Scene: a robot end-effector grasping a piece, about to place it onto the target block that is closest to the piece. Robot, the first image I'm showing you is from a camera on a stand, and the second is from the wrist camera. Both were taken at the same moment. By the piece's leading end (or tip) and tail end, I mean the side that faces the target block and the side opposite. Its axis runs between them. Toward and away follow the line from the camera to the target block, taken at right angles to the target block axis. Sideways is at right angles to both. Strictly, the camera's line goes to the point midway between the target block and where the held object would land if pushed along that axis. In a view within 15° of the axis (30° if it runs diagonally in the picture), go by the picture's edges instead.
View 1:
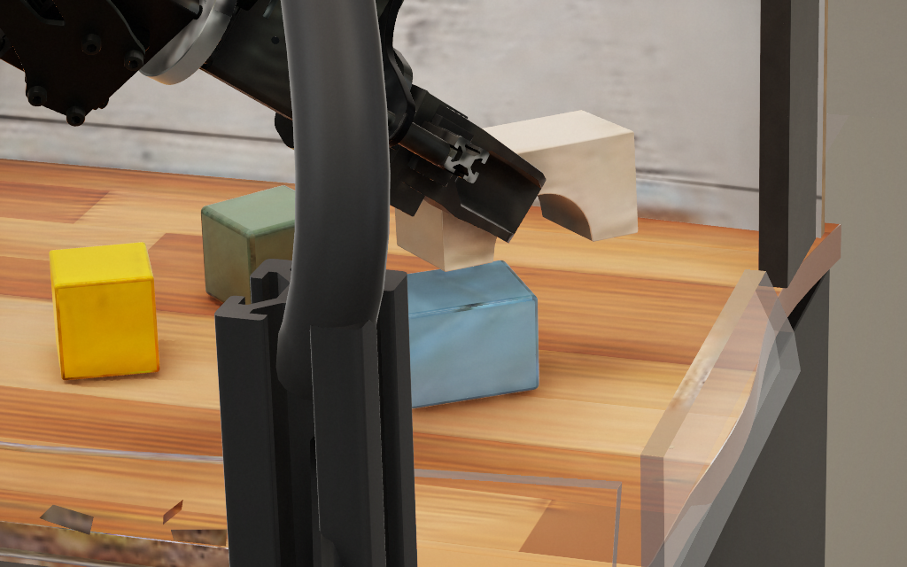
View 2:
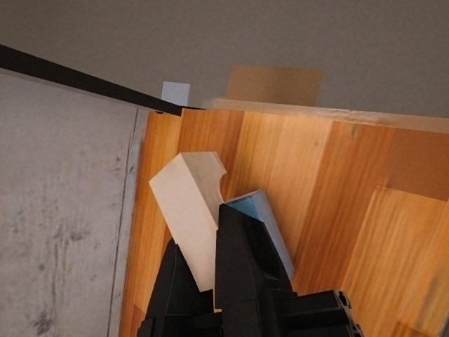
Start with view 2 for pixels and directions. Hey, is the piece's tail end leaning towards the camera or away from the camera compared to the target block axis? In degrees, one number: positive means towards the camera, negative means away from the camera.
-5

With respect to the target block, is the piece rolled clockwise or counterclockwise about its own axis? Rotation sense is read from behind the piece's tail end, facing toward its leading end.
Counterclockwise

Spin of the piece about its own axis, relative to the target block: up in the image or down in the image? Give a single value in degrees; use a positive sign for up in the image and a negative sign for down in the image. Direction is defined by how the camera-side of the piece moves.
10
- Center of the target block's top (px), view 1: (417, 292)
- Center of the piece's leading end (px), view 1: (517, 240)
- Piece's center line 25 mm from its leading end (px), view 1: (513, 153)
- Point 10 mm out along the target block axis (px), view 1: (416, 258)
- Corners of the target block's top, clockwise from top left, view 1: (297, 288), (505, 257), (539, 295), (326, 327)
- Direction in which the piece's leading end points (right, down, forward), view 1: [0.05, 0.95, 0.30]
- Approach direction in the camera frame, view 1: [0.03, 0.92, 0.38]
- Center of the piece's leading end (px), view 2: (222, 207)
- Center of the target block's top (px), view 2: (247, 247)
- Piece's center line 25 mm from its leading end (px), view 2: (194, 220)
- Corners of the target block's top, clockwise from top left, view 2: (212, 207), (250, 195), (288, 295), (244, 297)
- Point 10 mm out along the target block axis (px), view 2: (241, 255)
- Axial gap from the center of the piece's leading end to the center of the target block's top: 11 mm
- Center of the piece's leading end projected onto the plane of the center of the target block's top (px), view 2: (230, 203)
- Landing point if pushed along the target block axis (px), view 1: (518, 276)

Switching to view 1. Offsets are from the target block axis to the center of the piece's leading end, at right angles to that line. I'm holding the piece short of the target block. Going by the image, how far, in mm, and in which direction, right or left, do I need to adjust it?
28 mm, left

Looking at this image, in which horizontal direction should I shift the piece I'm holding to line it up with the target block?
To the left.

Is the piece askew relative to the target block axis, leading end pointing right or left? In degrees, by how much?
Right, 1°
